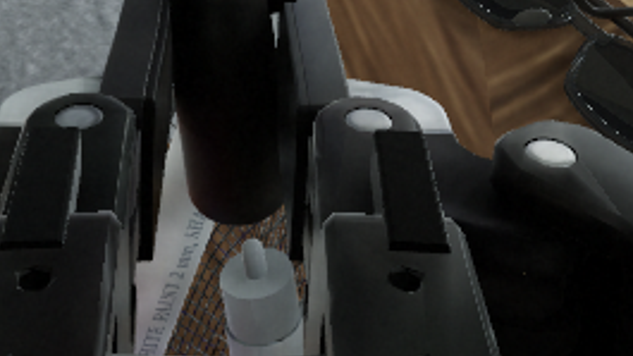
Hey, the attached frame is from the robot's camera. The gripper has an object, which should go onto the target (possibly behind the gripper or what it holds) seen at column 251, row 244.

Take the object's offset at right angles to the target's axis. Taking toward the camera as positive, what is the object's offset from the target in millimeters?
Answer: 2 mm
